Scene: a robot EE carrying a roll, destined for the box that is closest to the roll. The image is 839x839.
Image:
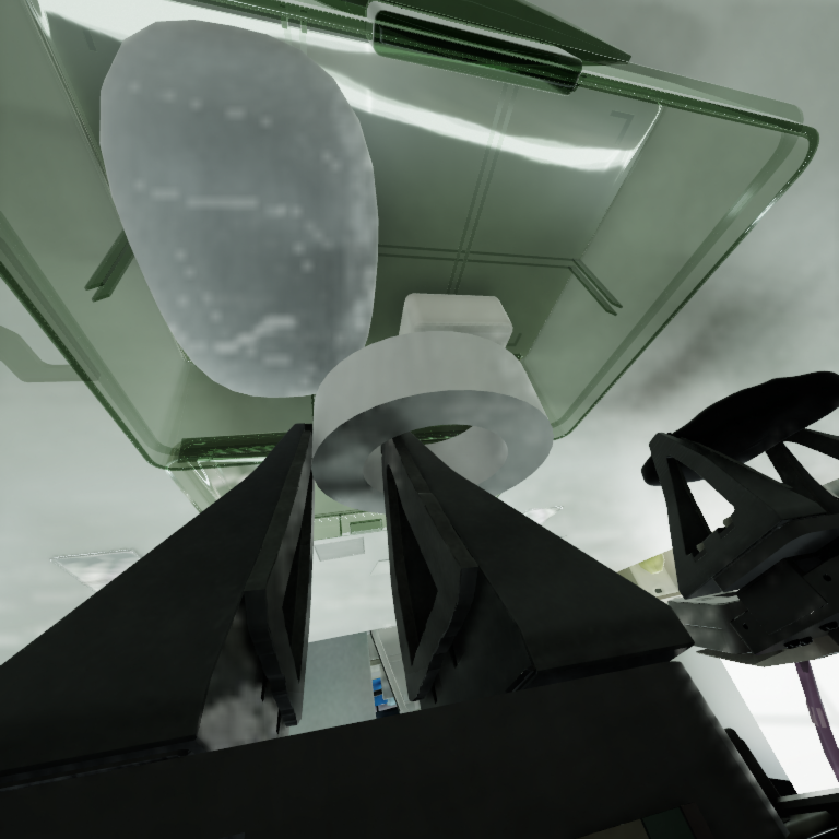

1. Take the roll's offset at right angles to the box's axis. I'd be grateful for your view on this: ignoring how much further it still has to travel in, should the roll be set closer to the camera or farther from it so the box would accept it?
closer

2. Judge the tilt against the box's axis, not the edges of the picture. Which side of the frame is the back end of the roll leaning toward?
Left

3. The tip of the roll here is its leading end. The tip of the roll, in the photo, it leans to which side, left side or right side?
right

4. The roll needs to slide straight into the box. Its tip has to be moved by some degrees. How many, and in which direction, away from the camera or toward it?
4 degrees, toward the camera.

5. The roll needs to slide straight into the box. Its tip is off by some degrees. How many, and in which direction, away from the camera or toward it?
4 degrees, away from the camera.

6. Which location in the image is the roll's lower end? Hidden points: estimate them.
(424, 410)

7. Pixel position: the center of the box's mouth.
(416, 343)

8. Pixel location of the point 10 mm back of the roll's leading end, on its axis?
(430, 435)

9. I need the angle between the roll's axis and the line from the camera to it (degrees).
51

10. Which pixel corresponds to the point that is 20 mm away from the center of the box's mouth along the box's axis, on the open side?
(432, 399)

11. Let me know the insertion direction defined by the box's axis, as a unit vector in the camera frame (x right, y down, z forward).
[-0.20, -0.80, 0.57]

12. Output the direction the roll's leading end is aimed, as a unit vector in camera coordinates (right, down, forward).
[-0.15, -0.77, 0.62]

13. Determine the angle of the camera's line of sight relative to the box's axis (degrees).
44

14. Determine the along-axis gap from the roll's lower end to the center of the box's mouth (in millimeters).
5.2

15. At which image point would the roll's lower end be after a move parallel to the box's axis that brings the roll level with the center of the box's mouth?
(421, 398)

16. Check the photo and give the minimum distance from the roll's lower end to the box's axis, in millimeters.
24.3
